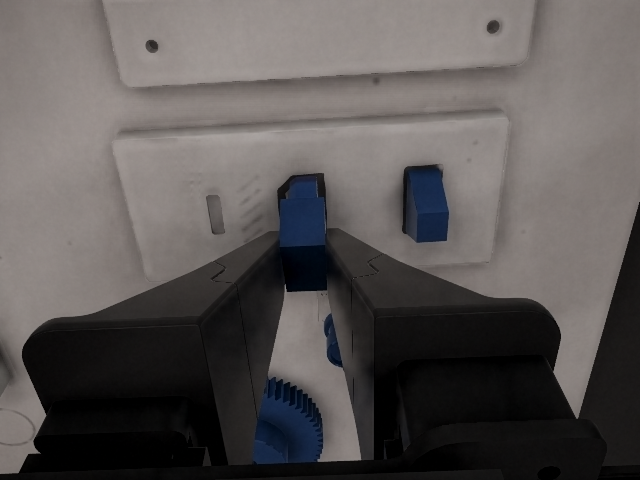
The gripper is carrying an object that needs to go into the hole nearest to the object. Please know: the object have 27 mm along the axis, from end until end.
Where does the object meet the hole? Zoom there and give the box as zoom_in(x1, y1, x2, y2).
zoom_in(180, 60, 390, 270)
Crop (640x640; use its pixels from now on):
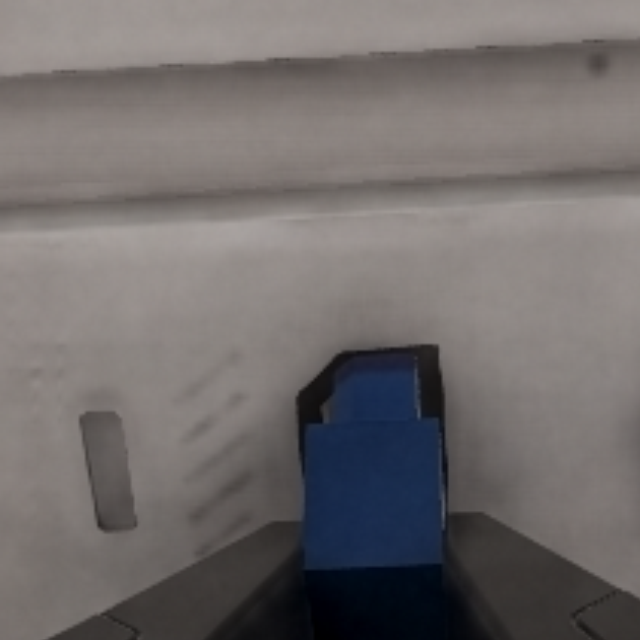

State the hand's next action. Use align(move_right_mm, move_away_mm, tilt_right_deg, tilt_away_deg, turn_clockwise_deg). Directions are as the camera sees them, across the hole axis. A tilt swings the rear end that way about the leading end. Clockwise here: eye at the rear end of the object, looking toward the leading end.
align(-0.6, 6.7, 1, -20, 0)

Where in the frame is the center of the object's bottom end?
(379,415)

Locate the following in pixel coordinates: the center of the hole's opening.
(373,452)

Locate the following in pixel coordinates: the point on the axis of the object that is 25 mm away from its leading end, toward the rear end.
(381,621)

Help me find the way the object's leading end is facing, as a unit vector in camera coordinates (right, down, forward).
[-0.02, -0.78, 0.62]

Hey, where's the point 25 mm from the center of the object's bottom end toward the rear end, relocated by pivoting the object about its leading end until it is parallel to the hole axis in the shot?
(382,548)

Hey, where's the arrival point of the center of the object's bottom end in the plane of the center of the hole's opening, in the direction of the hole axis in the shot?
(379,393)
